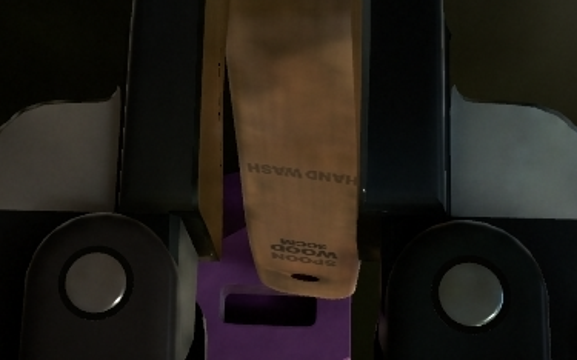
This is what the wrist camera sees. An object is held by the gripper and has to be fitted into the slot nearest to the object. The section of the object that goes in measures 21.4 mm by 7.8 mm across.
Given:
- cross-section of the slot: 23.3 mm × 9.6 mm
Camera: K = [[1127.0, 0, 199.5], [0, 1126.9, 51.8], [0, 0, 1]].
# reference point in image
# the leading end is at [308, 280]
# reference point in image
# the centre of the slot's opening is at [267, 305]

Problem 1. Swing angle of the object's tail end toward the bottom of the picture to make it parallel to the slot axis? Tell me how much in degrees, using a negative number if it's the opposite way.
0.4

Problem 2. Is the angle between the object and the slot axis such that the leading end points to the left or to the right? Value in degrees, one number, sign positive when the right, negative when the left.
-0.7

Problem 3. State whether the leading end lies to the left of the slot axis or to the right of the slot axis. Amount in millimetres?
right, 10.2 mm

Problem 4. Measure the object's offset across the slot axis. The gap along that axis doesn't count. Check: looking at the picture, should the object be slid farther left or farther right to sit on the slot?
Farther left

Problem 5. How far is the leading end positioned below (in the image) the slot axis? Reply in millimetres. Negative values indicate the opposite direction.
-2.6

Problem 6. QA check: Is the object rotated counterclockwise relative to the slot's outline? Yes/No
No

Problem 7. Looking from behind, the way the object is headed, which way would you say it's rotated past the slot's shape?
Clockwise.
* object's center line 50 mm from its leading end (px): [306, 225]
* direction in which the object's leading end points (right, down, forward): [0.10, 0.39, 0.91]
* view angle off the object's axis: 11.8°
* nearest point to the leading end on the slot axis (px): [264, 293]
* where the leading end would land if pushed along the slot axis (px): [309, 293]
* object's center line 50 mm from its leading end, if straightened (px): [302, 227]
